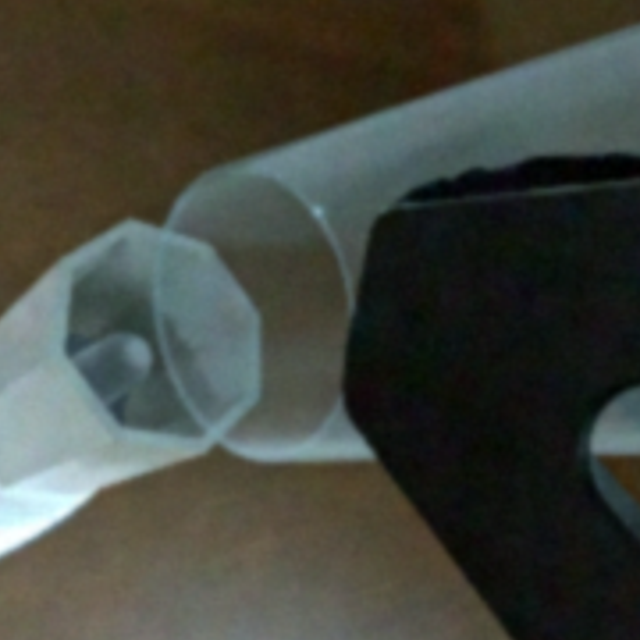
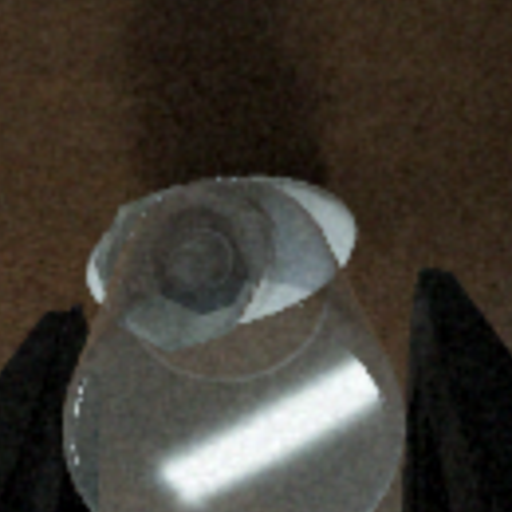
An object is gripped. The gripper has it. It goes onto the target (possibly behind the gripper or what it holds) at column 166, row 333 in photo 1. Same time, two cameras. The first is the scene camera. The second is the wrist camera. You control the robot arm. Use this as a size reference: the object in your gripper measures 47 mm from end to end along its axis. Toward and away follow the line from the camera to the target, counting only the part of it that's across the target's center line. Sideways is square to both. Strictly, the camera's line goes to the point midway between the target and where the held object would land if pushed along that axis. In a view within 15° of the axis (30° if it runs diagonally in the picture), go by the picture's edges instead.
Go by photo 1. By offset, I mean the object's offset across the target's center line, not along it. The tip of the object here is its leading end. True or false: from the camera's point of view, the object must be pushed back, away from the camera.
False
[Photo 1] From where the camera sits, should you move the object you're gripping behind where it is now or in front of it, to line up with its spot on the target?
In front
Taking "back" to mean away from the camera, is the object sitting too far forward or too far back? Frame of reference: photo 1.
too far back
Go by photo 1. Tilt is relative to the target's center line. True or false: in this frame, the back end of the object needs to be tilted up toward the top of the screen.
True
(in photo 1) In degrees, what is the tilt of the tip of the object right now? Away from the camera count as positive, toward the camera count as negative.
-4.9°
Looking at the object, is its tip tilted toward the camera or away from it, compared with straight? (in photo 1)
toward
